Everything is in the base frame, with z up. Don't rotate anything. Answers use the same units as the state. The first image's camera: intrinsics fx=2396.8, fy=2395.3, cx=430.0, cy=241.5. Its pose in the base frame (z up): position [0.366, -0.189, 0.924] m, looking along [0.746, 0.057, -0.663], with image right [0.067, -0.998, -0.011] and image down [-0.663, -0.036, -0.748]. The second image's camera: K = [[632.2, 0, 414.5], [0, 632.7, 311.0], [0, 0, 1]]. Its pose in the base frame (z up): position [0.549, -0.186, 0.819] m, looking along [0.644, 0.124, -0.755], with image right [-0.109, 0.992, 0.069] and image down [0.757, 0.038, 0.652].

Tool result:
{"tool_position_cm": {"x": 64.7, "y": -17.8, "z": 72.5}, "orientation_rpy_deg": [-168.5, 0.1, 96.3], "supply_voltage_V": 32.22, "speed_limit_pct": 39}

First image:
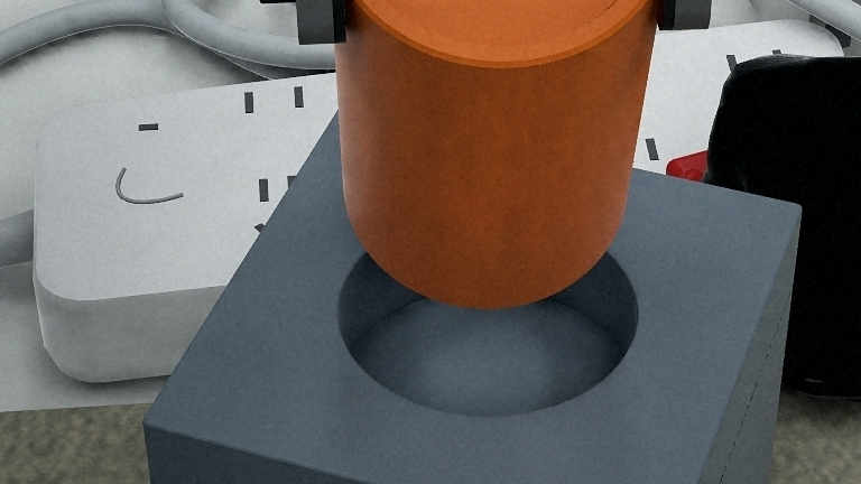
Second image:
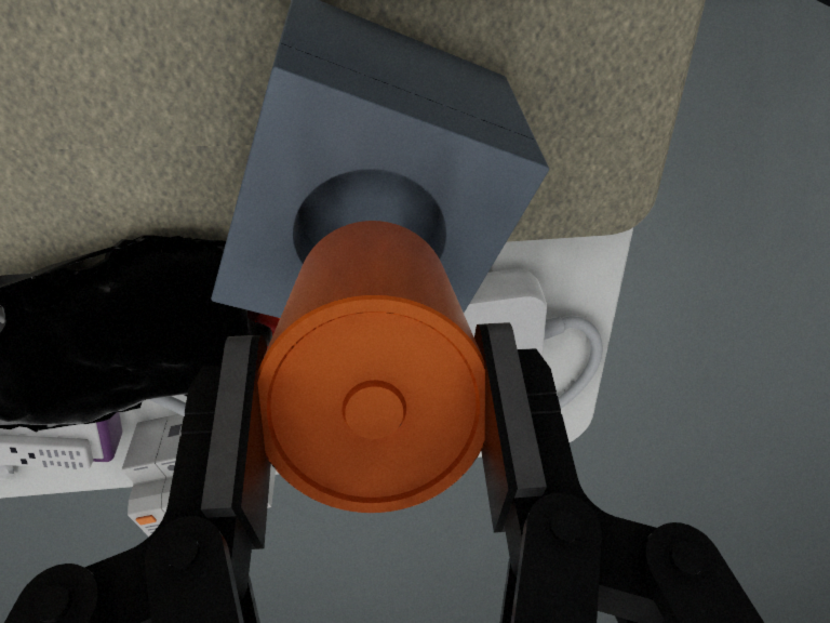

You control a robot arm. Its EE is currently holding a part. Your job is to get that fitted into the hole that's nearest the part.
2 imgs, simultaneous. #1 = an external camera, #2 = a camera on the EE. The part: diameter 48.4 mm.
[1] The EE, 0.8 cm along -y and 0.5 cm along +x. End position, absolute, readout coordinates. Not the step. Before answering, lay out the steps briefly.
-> Now at {"x": 64.7, "y": -17.8, "z": 72.5}
Move by {"x": 0.5, "y": -0.8, "z": 0.0}
x: 64.7 + 0.5 = 65.2
y: -17.8 - 0.8 = -18.6
z: 72.5 + 0.0 = 72.5
So: {"x": 65.2, "y": -18.6, "z": 72.5}

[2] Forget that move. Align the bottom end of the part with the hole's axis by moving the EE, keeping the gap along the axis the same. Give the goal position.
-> {"x": 64.2, "y": -17.9, "z": 72.5}
